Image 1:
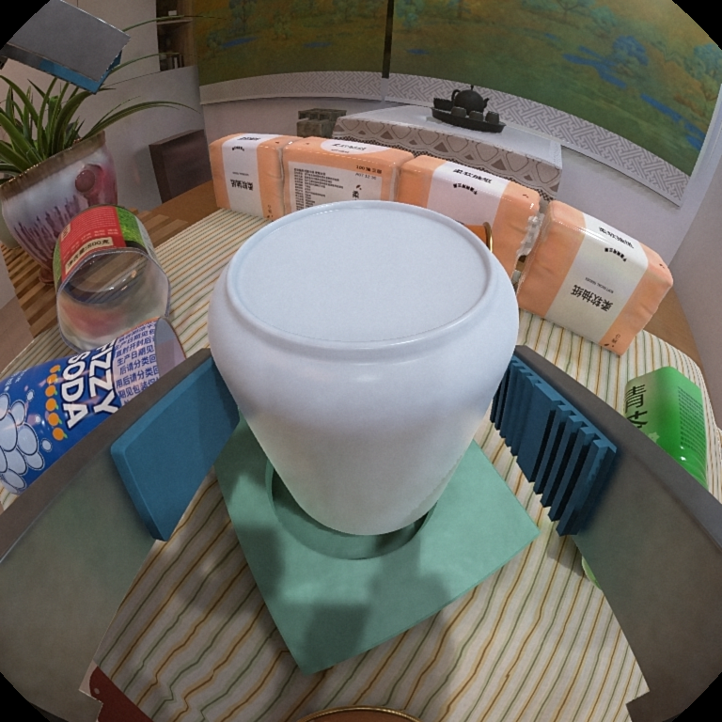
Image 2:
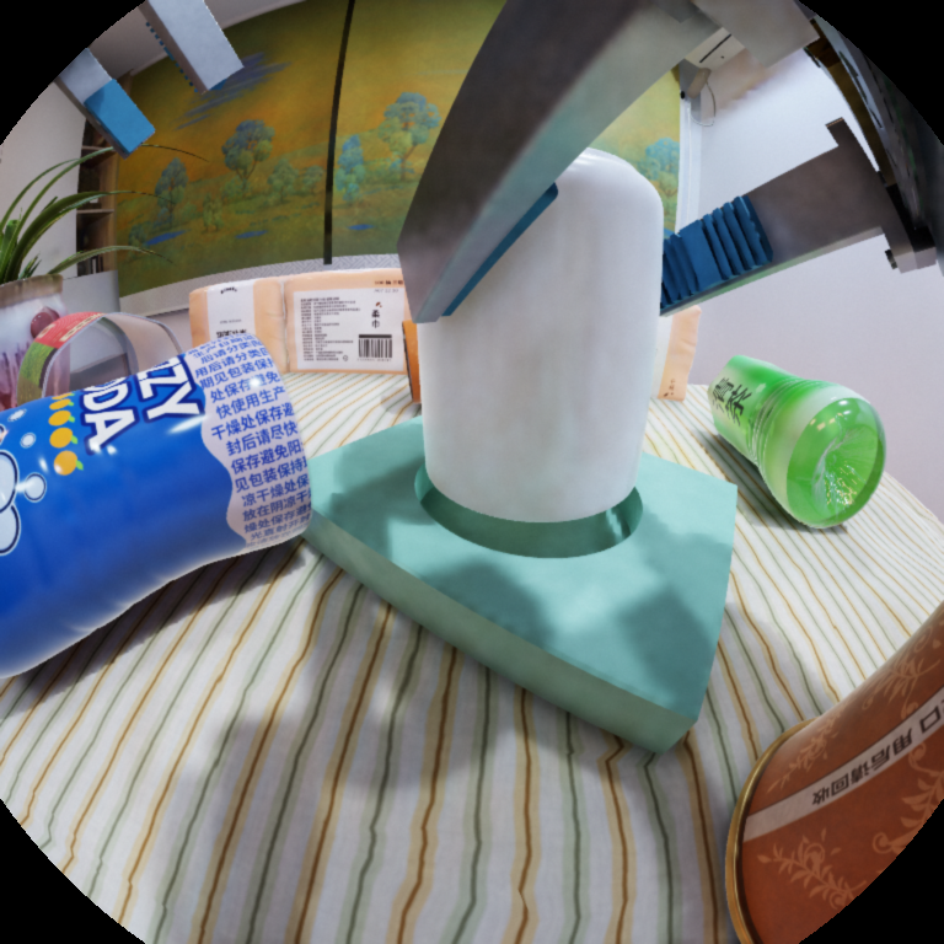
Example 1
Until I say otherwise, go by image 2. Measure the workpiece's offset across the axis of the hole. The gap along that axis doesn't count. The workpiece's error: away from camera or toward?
Away from the camera.
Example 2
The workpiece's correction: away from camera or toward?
Toward the camera.
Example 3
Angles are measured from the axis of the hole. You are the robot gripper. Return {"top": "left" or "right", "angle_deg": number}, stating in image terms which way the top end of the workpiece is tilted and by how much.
{"top": "left", "angle_deg": 4}
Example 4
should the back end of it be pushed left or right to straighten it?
right
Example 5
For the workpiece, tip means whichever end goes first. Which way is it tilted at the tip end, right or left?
right
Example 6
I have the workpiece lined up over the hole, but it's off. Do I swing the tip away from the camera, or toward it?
Toward the camera.
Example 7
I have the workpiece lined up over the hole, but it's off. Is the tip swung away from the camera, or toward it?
Away from the camera.
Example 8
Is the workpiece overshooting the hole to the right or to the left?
left
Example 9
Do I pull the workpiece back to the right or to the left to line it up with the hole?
right
